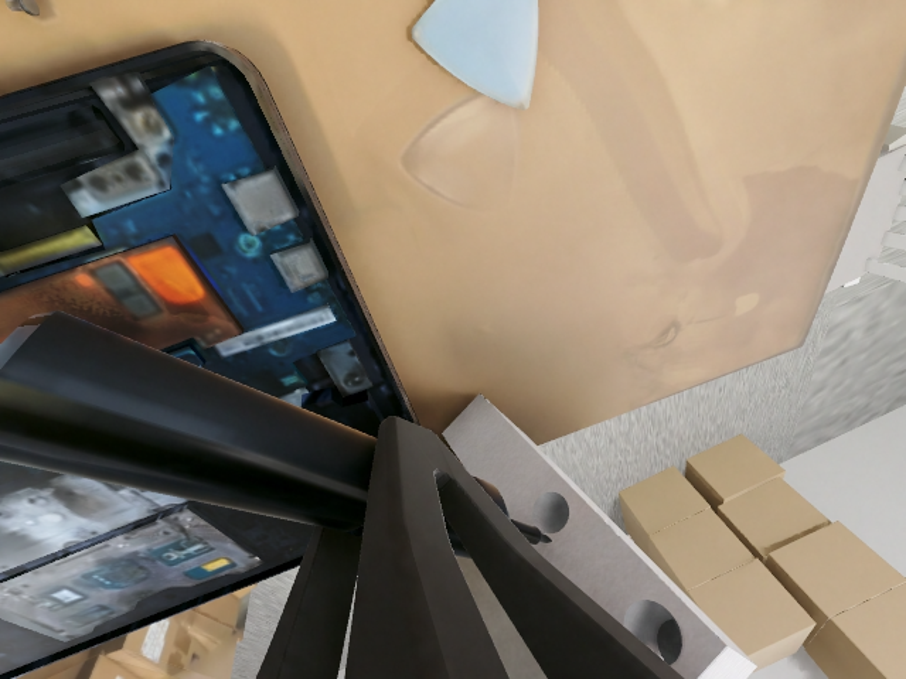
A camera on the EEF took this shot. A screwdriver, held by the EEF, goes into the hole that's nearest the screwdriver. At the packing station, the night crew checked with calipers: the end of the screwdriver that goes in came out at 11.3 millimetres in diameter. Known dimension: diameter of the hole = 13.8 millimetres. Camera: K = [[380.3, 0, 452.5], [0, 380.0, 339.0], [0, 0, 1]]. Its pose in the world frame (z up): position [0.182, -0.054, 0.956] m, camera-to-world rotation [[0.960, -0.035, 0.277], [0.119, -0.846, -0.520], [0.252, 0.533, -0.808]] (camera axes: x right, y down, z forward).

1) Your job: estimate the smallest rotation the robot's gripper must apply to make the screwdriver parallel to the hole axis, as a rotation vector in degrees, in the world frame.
[-2, -2, -7]
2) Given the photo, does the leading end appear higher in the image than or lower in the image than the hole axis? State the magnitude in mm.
Lower, 10 mm
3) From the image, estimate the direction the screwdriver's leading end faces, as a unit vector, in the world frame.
[0.78, -0.62, -0.06]
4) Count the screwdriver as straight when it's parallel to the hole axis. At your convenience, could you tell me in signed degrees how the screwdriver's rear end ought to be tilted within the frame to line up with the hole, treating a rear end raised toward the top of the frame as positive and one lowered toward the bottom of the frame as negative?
+5°
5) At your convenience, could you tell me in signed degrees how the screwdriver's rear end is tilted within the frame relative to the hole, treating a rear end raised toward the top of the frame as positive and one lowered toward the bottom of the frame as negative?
-5°
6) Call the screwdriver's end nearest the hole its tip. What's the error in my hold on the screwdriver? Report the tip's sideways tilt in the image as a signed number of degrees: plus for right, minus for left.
6°
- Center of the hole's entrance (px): [550, 512]
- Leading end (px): [550, 540]
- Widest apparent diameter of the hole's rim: 42 px
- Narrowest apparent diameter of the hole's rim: 37 px
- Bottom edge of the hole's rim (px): [554, 533]
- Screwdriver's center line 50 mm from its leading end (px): [445, 508]
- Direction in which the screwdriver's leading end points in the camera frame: [0.66, 0.47, 0.59]
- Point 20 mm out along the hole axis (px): [521, 491]
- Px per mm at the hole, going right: 2.7
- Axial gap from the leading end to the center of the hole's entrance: 4 mm
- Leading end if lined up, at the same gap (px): [545, 508]
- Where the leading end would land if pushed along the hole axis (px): [555, 543]
